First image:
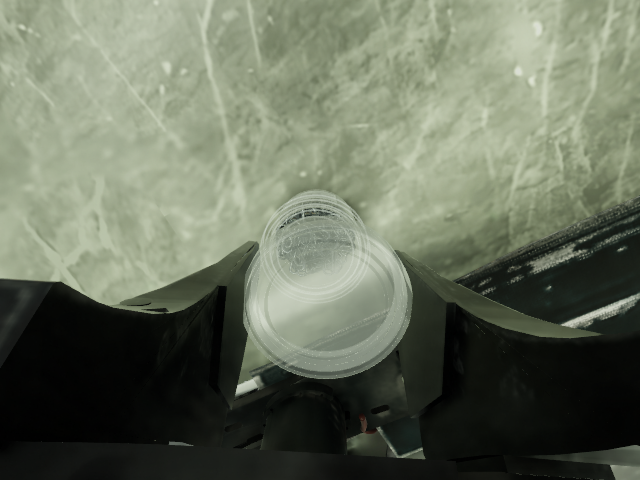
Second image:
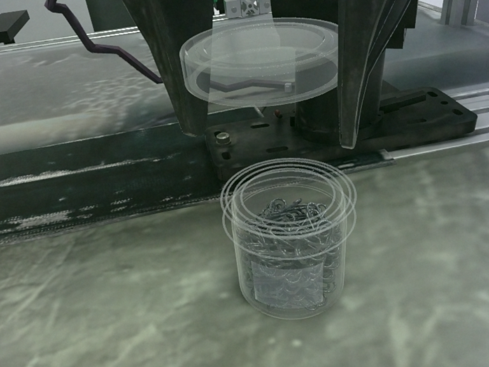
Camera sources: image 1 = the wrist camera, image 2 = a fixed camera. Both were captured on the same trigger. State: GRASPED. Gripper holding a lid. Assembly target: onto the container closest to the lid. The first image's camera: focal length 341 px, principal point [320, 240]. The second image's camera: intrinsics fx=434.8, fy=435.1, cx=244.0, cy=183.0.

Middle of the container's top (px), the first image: [315, 254]
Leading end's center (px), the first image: [325, 292]
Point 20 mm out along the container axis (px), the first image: [314, 268]
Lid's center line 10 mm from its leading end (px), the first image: [326, 305]
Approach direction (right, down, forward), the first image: [0.00, -0.30, 0.95]
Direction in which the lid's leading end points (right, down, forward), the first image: [0.00, -0.30, 0.95]
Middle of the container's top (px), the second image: [287, 192]
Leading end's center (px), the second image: [265, 73]
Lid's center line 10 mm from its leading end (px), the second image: [263, 45]
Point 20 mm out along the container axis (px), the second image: [285, 152]
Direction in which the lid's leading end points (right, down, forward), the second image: [0.10, 0.82, 0.56]
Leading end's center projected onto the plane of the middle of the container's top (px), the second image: [274, 198]
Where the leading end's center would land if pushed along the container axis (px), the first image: [324, 244]
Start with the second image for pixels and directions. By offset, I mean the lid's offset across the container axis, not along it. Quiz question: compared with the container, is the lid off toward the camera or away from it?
Toward it
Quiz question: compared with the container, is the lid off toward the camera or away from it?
Toward it
